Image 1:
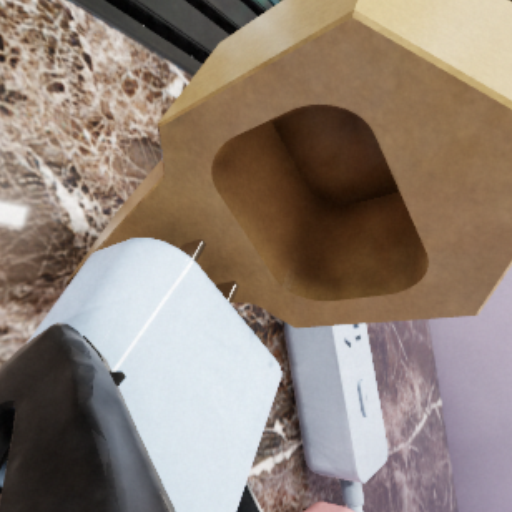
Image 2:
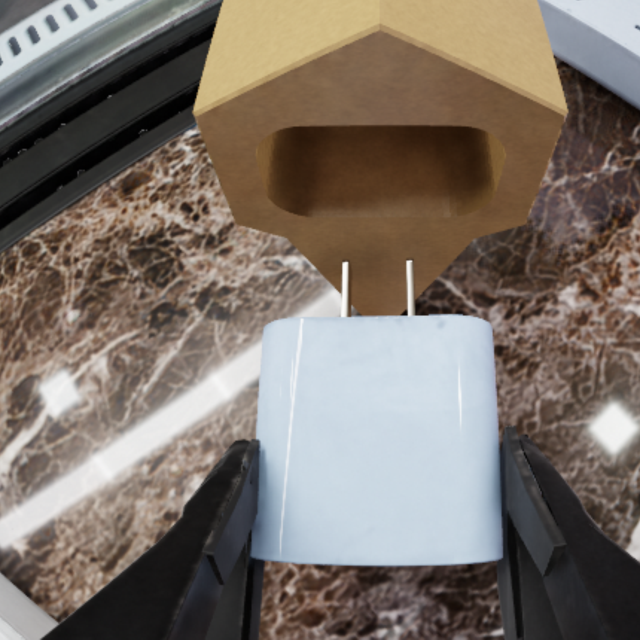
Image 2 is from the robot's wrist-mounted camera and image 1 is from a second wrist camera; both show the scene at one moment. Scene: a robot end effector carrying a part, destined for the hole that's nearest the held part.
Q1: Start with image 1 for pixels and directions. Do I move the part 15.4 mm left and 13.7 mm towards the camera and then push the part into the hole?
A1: No. That move goes the wrong way. Turn the part 3° clockwise, as seen from its back end. Move the part 15.4 mm right and 13.7 mm towards the camera. Then guide it straight in.
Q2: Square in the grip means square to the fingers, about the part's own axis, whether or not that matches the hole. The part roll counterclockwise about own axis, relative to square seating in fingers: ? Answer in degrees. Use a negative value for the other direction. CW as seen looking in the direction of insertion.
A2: 4
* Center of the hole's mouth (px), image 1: (315, 220)
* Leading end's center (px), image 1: (211, 264)
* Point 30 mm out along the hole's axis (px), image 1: (275, 346)
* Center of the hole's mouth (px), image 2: (380, 176)
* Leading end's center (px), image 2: (378, 263)
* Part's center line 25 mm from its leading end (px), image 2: (378, 384)
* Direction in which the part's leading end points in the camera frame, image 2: [0.01, -0.87, 0.49]
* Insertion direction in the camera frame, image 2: [0.02, -0.85, 0.53]
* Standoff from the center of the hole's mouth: 7.0 mm
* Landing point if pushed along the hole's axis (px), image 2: (378, 233)
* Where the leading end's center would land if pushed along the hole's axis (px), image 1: (221, 242)
